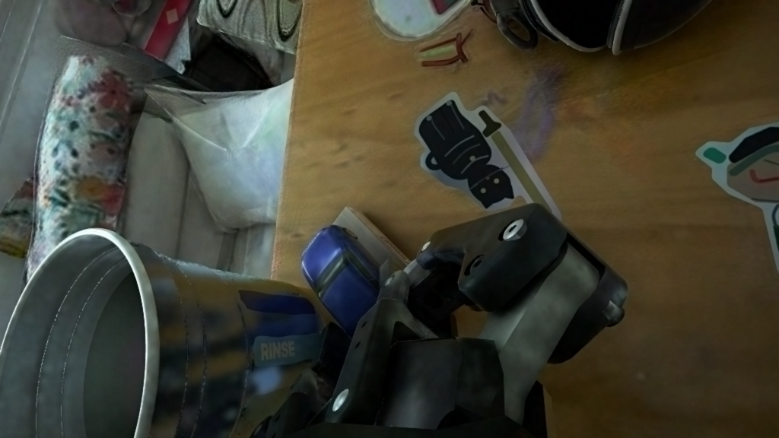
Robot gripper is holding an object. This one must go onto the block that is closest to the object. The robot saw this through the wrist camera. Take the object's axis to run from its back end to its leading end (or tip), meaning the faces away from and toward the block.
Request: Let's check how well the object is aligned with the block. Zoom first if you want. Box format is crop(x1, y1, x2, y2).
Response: crop(210, 80, 530, 400)
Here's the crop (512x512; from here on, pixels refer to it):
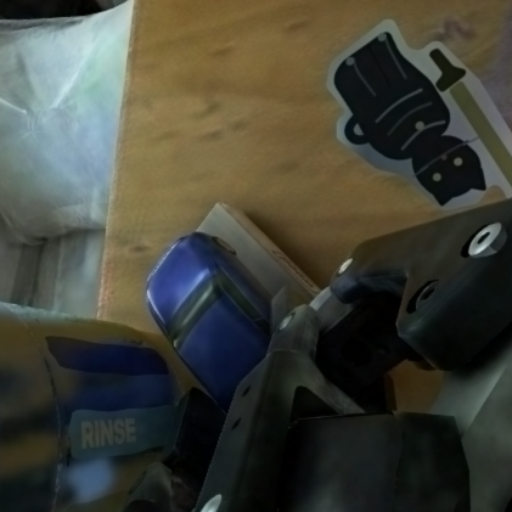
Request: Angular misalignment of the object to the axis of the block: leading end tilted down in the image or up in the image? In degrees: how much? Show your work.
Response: Leading end at [241, 328]
20 mm back along its center line: [203, 324]
If it were straight, that would be at [203, 323]
The difference has a component of 1.2 px down in the image
At about 3.6 px/mm, that's 1.2 / 3.6 = 0.3 mm
Its back end leans asin(0.3 / 20) = 1° that way, so its leading end points up in the image
Answer: Up, 1°
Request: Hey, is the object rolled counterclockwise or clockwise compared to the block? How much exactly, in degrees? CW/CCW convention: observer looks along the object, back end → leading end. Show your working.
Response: Across its leading end, its midline runs from [211, 366] to [273, 288]
Matched to the block, that would run from [211, 366] to [272, 288]
So it's rolled about 0°
Answer: 0°
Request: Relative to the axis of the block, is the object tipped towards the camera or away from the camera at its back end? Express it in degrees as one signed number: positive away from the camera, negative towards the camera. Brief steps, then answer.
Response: If it were straight, the object would be seen about 33° from end-on
It's seen about 33° from end-on
Its back end leans 33 - 33 = 0°
Answer: 0
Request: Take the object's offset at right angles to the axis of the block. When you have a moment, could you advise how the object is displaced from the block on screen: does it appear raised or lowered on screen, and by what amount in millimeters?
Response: Lowered, 10.1 mm
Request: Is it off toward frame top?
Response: No
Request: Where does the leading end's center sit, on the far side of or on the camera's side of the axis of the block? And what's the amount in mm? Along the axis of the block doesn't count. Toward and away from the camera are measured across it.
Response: Far side, 1.5 mm
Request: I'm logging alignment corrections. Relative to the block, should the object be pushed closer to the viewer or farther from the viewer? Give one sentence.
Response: It should be pushed closer to the viewer.
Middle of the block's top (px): [262, 298]
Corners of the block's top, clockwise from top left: [217, 199], [369, 352], [316, 415], [176, 254]
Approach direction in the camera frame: [0.49, 0.21, 0.85]
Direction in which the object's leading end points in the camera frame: [0.48, 0.19, 0.86]
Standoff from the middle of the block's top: 7.1 mm
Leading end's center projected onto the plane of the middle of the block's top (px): [253, 329]
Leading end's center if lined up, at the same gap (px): [251, 296]
